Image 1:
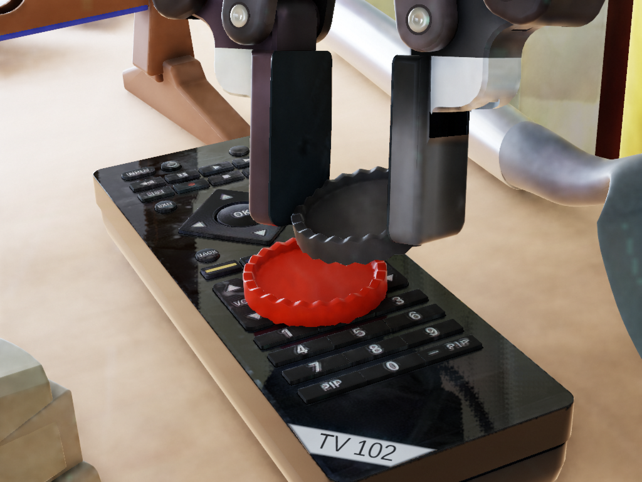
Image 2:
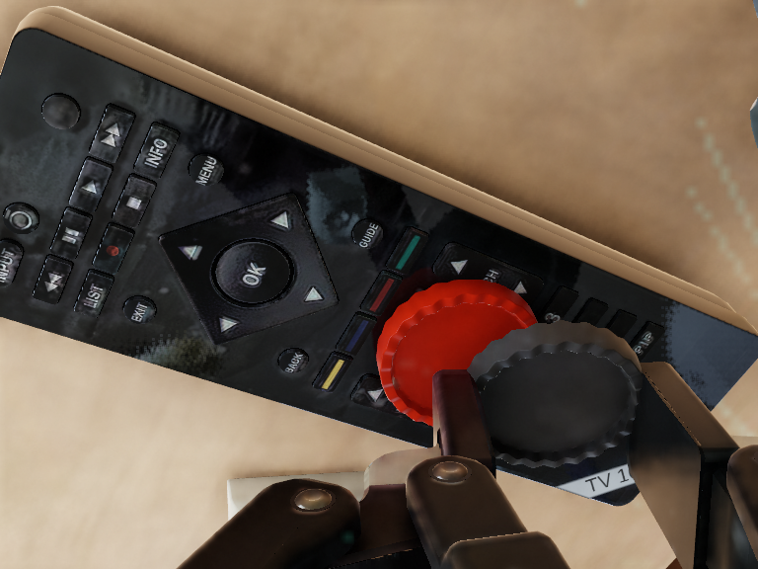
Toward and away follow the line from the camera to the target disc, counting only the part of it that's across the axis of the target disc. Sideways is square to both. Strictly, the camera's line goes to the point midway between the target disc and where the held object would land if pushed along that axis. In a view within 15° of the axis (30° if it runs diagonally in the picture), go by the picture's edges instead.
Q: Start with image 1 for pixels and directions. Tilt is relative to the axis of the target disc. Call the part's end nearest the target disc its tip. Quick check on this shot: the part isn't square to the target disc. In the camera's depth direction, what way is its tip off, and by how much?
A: Away from the camera, 2°
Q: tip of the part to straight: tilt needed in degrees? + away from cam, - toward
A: -2°
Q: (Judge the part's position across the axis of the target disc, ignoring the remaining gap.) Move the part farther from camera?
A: Yes
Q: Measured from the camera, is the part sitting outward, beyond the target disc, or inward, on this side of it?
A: Inward
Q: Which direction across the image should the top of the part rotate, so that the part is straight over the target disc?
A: Right
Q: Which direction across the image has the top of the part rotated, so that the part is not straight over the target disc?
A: Left
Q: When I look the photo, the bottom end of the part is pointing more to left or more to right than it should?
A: right
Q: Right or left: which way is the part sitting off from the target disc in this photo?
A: right
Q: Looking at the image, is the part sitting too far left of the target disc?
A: No
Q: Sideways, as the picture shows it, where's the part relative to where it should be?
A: Too far right
